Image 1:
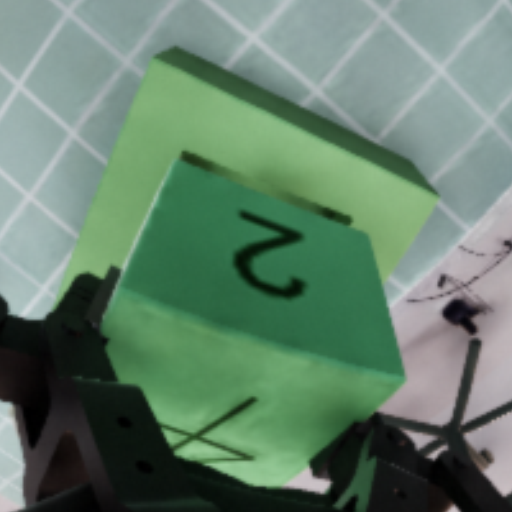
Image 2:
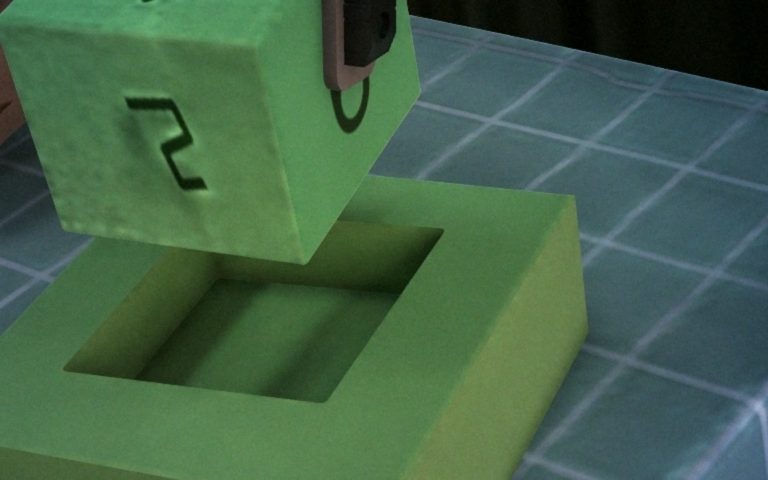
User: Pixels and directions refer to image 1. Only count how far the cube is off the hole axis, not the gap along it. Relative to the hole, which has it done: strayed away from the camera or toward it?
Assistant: toward

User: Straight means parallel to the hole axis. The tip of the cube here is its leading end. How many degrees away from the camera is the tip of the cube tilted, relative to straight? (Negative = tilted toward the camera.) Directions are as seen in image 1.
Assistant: -7°

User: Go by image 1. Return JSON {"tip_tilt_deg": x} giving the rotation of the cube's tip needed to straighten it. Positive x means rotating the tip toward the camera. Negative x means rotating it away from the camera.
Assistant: {"tip_tilt_deg": -7}

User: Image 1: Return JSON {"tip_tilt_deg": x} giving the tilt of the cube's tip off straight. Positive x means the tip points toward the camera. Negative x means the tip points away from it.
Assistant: {"tip_tilt_deg": 7}
